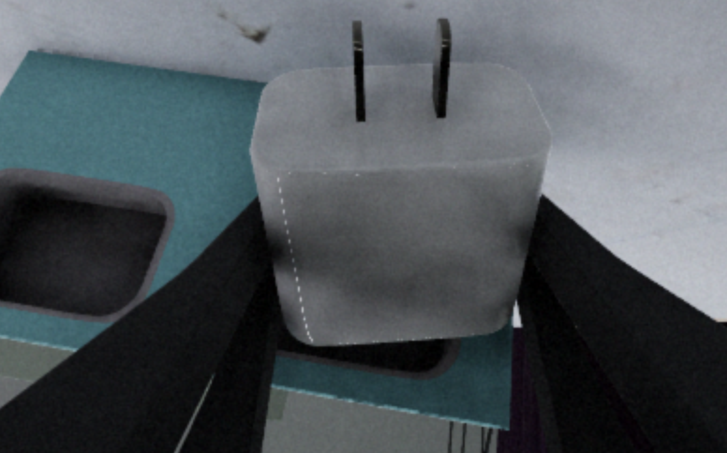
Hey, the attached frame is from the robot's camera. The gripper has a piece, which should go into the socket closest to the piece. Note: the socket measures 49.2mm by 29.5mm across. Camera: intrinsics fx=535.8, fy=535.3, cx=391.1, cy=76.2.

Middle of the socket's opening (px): (347, 288)
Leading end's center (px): (397, 284)
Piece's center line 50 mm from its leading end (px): (399, 101)
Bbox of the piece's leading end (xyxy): [282, 228, 519, 353]
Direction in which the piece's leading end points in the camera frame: [0.00, 0.82, 0.57]
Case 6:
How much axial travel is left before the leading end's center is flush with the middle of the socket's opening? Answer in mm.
Hard to tell when looking along the axis: probably 5 to 19 mm. A look from the side would settle it.
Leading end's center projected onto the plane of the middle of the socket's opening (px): (396, 290)
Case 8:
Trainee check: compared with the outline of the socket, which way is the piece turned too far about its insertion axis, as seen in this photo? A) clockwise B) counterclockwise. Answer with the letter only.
B
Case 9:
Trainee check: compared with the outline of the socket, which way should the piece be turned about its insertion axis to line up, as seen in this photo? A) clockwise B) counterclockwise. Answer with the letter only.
A
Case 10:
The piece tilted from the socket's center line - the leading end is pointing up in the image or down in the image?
Down
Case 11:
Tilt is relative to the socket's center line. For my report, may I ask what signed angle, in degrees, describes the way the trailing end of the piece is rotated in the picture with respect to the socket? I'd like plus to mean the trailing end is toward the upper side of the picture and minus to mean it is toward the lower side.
+23°
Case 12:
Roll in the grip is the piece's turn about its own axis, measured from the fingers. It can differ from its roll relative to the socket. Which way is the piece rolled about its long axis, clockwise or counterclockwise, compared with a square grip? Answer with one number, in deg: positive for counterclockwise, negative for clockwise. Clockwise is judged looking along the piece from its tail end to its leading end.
3
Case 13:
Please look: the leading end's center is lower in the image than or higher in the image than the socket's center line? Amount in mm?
Lower, 0.5 mm
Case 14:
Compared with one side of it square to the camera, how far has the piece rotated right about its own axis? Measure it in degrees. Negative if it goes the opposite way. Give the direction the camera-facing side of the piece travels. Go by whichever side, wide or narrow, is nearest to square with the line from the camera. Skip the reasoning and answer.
5
